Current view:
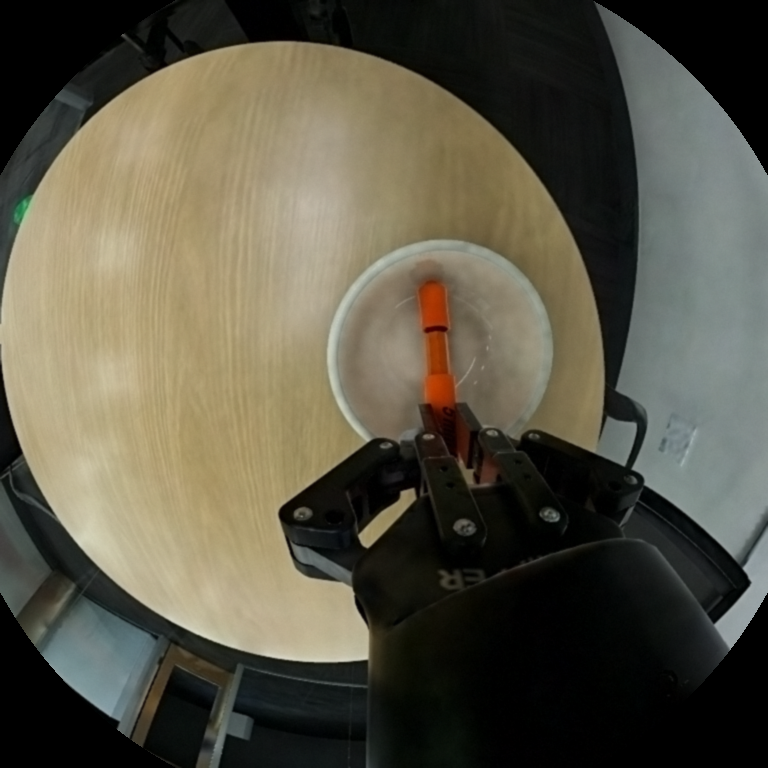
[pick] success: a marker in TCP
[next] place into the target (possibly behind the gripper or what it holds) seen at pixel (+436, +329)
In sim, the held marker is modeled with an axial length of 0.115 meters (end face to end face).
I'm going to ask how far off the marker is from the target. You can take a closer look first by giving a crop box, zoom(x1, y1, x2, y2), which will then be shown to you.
zoom(400, 300, 510, 410)
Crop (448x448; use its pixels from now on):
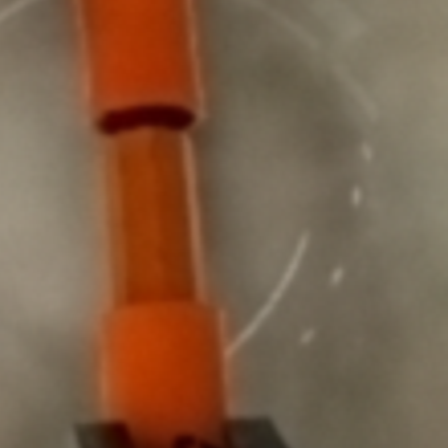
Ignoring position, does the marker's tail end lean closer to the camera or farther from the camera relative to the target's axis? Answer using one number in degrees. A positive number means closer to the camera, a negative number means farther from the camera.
4.6
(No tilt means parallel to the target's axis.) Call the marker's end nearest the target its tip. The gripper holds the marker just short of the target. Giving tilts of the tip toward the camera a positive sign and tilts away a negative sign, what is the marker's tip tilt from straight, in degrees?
-4.6°
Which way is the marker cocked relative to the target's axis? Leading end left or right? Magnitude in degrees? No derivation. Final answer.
Right, 0.5 degrees
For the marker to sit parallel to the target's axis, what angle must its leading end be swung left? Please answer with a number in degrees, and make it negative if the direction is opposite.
0.5
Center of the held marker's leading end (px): (147, 144)
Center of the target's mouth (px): (146, 121)
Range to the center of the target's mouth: 18.7 cm
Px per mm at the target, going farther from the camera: 2.1
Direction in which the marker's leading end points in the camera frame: [-0.02, -0.97, 0.24]
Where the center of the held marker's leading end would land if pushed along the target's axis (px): (145, 123)
